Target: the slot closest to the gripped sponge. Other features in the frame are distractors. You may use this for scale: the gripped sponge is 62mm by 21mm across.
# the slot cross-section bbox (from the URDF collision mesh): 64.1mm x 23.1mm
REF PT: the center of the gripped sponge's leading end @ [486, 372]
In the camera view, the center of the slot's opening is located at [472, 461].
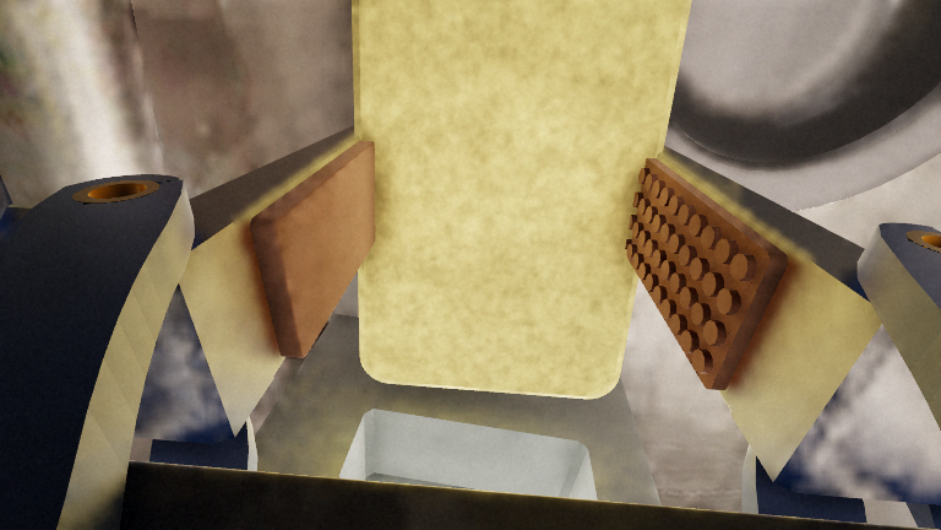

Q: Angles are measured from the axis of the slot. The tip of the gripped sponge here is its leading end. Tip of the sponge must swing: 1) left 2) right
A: 1

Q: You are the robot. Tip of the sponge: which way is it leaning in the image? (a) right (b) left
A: a

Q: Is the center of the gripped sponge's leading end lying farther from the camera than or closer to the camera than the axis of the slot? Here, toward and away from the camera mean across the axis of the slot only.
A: Farther

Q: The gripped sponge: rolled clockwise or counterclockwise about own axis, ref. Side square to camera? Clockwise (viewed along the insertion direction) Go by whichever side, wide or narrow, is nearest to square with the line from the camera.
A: Counterclockwise

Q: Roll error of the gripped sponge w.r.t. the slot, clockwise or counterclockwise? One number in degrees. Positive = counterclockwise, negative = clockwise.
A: 1.7

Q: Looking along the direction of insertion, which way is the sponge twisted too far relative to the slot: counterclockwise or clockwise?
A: counterclockwise

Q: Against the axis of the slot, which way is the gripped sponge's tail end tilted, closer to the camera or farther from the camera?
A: Farther

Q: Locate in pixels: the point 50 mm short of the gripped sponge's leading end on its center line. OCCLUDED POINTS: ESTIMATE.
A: [502, 178]

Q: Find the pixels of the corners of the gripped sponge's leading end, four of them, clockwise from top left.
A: [389, 345], [586, 360], [605, 404], [369, 385]

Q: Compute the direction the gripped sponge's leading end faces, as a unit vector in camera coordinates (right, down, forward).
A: [-0.06, 0.96, 0.29]

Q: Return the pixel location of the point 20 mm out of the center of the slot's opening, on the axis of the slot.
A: [482, 409]

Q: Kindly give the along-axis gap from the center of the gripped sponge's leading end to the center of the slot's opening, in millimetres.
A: 20.5 mm

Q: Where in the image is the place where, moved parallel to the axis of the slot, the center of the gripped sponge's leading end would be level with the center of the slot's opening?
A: [477, 424]

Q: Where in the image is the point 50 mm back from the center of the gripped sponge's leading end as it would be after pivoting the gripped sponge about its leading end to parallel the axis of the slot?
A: [520, 190]
